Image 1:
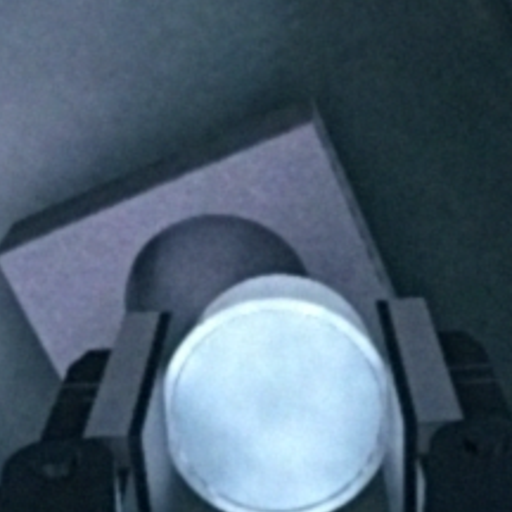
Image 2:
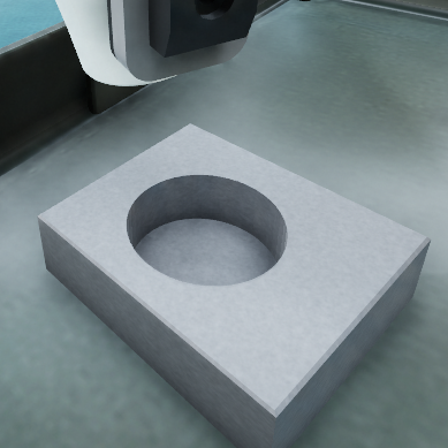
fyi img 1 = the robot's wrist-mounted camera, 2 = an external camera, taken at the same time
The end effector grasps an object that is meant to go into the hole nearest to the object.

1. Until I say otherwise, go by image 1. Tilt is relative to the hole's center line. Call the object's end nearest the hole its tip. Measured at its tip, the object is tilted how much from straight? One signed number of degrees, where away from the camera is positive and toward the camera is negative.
+12°
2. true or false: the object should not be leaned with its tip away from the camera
true
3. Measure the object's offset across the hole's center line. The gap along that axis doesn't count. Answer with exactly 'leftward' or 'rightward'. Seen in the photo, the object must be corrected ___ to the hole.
leftward
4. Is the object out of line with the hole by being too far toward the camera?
Yes
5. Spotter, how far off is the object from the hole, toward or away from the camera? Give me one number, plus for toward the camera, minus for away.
+8.3 mm
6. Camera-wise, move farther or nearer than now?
Farther
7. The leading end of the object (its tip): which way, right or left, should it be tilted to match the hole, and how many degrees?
Left, 2°
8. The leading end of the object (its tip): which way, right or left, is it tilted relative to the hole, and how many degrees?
Right, 2°
